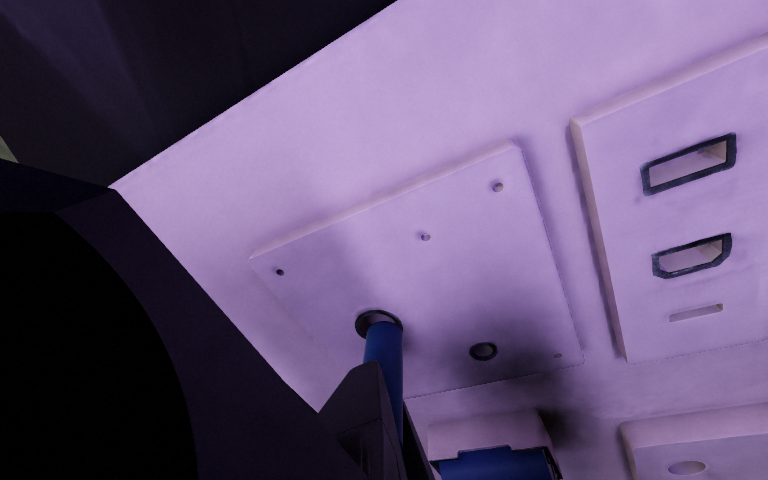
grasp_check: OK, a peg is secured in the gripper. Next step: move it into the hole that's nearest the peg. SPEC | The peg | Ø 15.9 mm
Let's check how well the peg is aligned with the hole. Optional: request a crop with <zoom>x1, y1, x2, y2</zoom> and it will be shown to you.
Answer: <zoom>330, 290, 440, 400</zoom>
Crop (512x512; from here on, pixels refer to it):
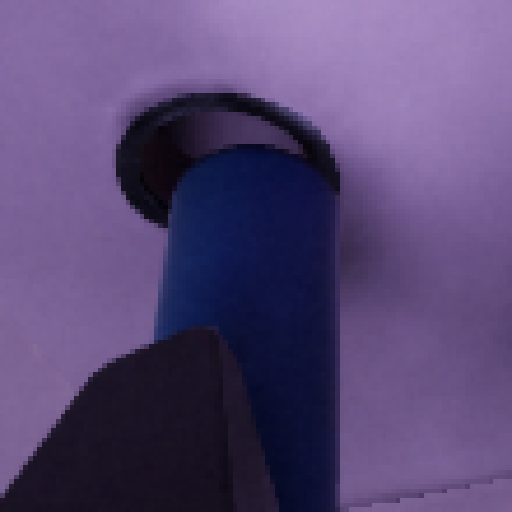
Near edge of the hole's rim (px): [233, 111]
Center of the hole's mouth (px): [225, 173]
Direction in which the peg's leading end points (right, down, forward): [0.05, -0.44, 0.90]
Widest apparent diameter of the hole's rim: 176 px
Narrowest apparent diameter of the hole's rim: 120 px
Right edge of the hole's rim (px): [313, 185]
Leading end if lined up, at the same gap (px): [221, 202]

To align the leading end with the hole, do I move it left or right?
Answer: Left

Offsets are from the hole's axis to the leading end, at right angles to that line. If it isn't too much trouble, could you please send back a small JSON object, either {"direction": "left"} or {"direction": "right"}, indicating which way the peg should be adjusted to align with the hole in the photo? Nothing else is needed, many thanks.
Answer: {"direction": "left"}
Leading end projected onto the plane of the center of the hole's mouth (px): [258, 177]
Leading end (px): [255, 206]
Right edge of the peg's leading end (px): [338, 216]
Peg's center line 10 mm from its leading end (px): [249, 285]

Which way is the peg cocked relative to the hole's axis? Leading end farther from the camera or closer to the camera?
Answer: Farther

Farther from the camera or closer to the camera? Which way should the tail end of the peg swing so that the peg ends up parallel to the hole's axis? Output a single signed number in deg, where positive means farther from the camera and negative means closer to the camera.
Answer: 7
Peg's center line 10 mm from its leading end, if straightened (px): [245, 295]
